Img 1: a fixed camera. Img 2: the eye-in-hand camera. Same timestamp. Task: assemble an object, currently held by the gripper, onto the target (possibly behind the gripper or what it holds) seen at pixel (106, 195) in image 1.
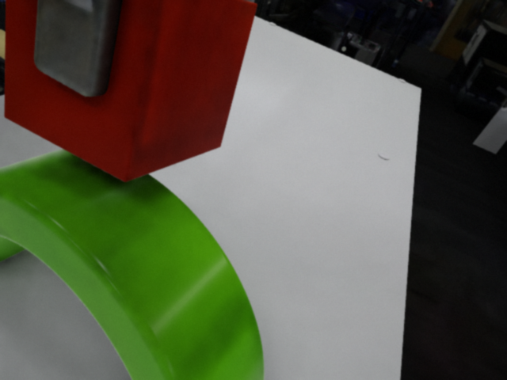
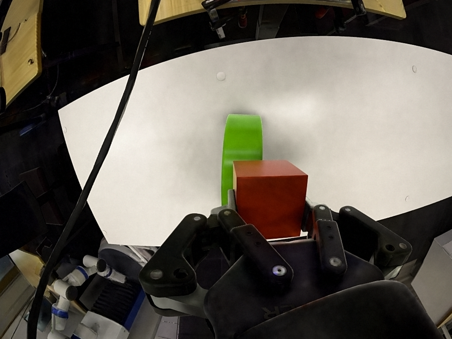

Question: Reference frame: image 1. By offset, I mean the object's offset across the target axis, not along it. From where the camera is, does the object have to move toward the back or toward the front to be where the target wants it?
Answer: front

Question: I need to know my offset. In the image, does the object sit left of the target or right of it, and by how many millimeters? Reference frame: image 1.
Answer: Right of it, 2.0 mm

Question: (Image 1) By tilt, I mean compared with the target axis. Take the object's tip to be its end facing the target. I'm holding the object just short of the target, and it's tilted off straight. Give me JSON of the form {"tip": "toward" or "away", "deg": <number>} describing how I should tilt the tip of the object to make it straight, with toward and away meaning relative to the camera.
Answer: {"tip": "away", "deg": 10}

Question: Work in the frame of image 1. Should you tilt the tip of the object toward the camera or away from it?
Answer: away

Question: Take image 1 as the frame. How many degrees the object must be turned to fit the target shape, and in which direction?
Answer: 2° clockwise

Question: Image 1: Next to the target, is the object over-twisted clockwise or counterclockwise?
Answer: counterclockwise
